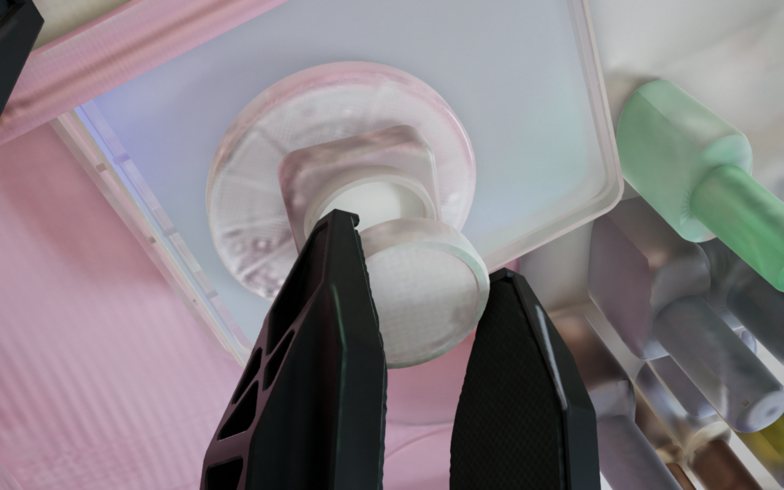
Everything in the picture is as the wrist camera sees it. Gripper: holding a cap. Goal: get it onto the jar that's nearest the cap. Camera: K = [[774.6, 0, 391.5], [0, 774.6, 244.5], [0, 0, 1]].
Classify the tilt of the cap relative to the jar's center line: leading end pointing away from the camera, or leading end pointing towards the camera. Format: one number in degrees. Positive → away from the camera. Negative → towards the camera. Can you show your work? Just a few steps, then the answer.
Leading end at (398, 286)
10 mm back along its center line: (415, 321)
If it were straight, that would be at (415, 322)
The difference has a component of 0.9 px towards the camera
At about 4.11 px/mm, that's 0.9 / 4.11 = 0.2 mm
Its tail end leans asin(0.2 / 10) = 1° that way, so its leading end points away from the camera
Answer: 1
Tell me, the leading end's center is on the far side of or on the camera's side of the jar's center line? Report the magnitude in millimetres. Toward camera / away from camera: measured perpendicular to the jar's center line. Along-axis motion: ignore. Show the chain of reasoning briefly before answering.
Leading end at (398, 286), jar at (373, 229)
Gap along the axis ≈ 15.8 mm
Pushed straight on, it lands at (375, 237)
Its miss has a component of 8.3 px away from the camera
Scale that way ≈ 3.99 px/mm
Offset = 8.3 / 3.99 = 2.1 mm
Answer: Far side, 2.1 mm
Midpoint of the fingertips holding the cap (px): (425, 247)
